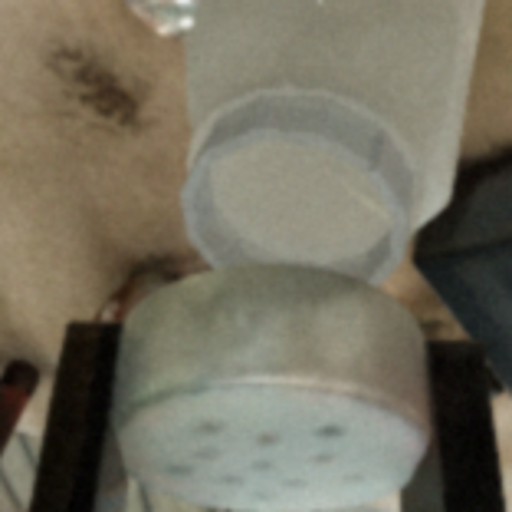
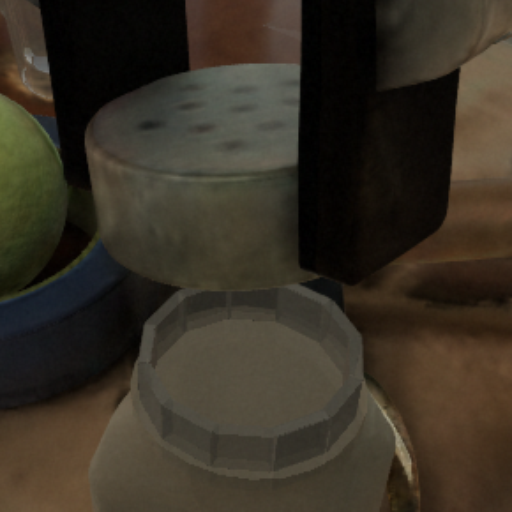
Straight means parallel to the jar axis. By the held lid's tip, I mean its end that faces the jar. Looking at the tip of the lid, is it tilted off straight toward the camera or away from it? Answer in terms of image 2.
Toward
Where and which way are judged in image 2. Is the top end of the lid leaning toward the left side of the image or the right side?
Left side
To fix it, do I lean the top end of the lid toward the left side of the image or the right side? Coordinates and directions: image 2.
Right side
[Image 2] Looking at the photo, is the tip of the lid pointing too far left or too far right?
It's pointing too far right.
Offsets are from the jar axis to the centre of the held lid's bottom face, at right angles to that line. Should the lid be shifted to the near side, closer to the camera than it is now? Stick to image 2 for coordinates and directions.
Yes
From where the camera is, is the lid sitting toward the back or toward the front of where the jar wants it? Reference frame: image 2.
back
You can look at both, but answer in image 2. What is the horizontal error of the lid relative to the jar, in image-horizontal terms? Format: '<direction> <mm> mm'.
left 2.1 mm
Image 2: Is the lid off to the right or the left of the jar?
It's off to the left.
